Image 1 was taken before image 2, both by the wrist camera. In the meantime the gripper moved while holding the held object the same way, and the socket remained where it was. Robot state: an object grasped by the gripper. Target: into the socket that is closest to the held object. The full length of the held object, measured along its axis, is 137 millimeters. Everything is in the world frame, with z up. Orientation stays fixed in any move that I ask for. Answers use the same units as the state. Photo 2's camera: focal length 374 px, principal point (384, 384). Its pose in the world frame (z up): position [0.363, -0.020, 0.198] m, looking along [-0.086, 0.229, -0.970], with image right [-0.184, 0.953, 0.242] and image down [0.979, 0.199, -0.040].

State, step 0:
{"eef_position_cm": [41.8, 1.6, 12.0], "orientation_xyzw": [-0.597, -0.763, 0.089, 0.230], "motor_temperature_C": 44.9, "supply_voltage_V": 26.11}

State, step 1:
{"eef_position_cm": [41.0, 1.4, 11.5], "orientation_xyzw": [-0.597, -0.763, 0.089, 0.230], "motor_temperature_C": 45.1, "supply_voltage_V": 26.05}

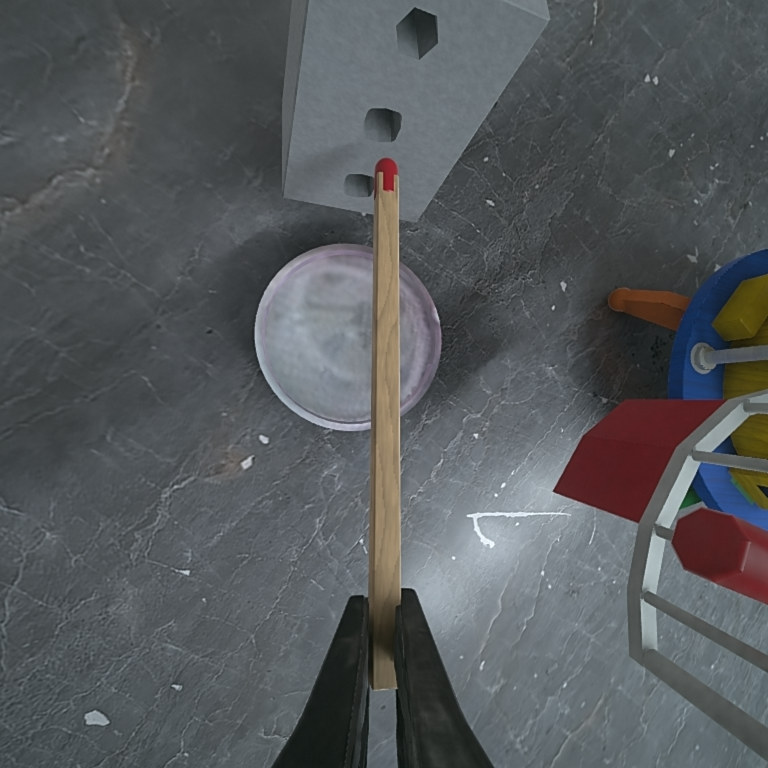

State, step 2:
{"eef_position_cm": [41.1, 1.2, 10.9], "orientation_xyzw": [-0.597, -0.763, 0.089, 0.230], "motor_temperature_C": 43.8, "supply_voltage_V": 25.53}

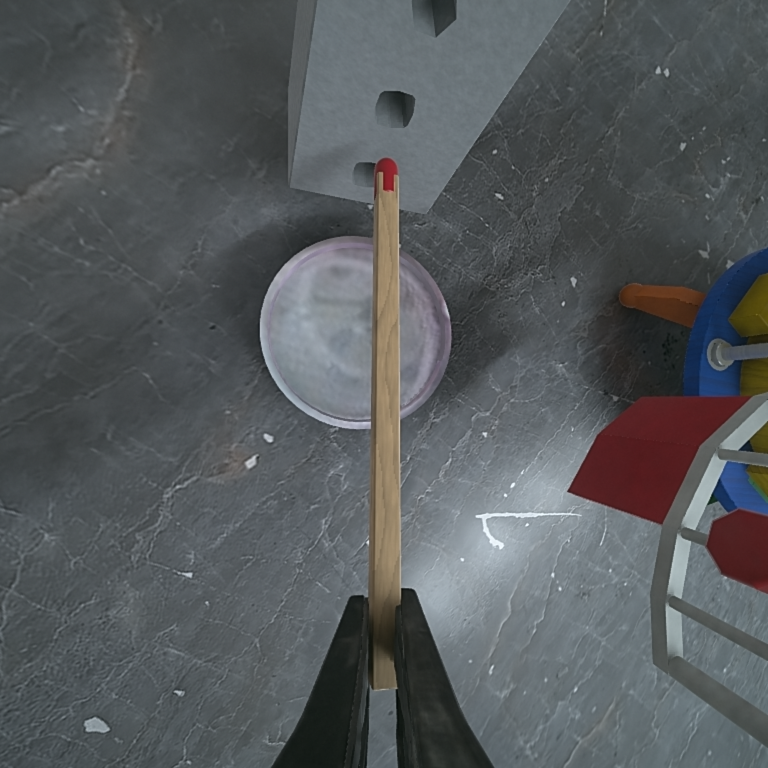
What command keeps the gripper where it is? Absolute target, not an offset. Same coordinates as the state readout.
[41.1, 1.2, 10.9]
